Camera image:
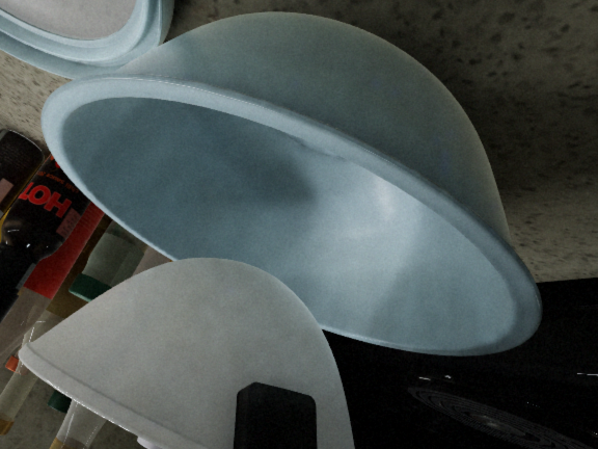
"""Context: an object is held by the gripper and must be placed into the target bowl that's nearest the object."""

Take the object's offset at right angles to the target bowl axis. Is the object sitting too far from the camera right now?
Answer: Yes
